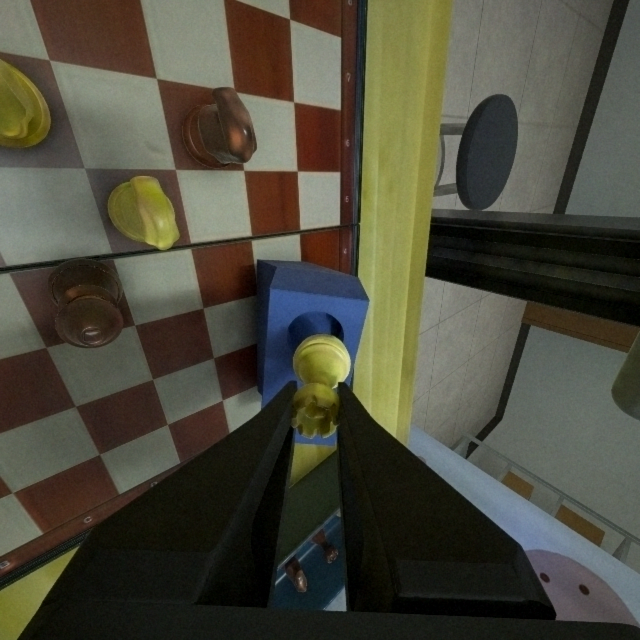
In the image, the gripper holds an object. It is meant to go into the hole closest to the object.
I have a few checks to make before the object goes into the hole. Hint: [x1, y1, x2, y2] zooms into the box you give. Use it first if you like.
[200, 280, 390, 470]
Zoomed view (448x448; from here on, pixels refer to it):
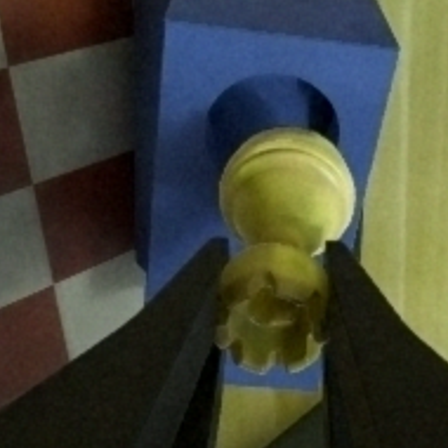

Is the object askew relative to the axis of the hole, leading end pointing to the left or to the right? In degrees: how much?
6° right

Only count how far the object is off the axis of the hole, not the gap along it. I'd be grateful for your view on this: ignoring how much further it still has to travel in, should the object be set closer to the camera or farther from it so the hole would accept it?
closer

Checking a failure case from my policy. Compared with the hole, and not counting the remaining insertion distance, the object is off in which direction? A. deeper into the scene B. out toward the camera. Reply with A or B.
A

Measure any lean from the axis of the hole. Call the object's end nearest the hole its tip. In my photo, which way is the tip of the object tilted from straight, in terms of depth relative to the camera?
Away from the camera

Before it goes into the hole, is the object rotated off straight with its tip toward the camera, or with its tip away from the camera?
It's rotated with its tip away from the camera.

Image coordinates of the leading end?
(288, 178)

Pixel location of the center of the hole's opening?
(271, 134)

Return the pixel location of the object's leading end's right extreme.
(349, 178)

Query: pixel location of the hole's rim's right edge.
(339, 131)

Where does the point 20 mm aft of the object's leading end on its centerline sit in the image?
(281, 238)

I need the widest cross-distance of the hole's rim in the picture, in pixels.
136

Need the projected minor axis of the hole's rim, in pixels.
117

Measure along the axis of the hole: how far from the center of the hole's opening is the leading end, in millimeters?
12.2 mm

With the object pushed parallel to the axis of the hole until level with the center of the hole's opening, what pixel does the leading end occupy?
(286, 146)

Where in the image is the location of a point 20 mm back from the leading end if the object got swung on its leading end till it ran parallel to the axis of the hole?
(293, 245)

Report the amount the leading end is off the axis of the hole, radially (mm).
4.2
